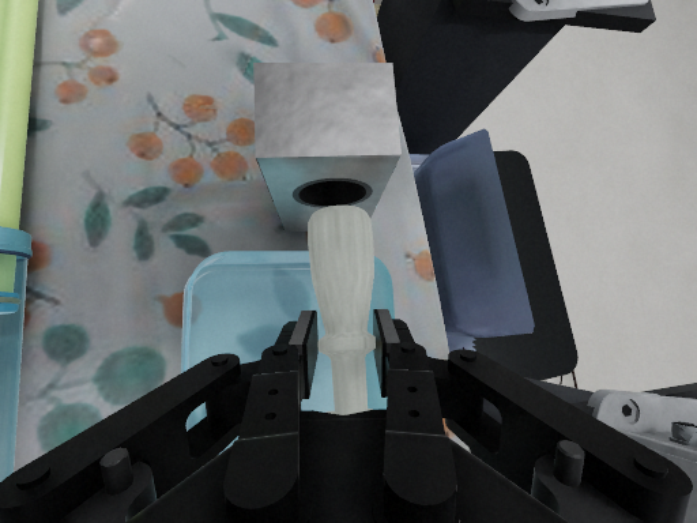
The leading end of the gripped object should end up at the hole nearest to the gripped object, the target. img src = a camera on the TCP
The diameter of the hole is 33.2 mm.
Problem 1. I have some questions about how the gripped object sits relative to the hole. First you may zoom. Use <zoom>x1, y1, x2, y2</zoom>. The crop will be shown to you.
<zoom>110, 123, 510, 523</zoom>
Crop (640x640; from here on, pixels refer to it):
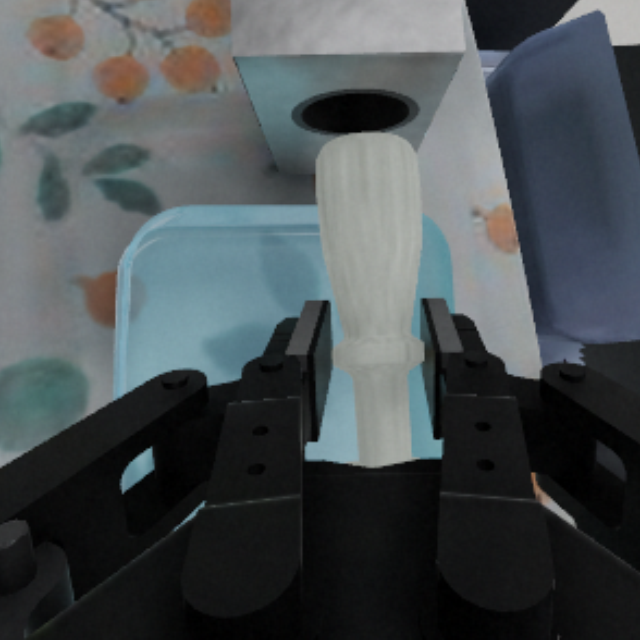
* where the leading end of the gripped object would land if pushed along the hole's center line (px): [363, 114]
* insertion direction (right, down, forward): [-0.06, -0.98, 0.17]
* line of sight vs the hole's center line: 69°
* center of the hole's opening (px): [355, 115]
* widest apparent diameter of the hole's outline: 108 px
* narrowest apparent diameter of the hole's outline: 40 px
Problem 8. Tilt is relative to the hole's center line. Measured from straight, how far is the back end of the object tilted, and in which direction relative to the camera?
4°, toward the camera
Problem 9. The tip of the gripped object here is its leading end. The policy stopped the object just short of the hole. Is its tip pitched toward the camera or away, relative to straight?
Its tip is pitched away from the camera.
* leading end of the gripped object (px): [365, 148]
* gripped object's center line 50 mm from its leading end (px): [376, 313]
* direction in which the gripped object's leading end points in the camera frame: [-0.07, -0.97, 0.23]
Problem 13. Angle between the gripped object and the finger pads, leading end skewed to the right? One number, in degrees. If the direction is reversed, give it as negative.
-3
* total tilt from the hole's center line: 4°
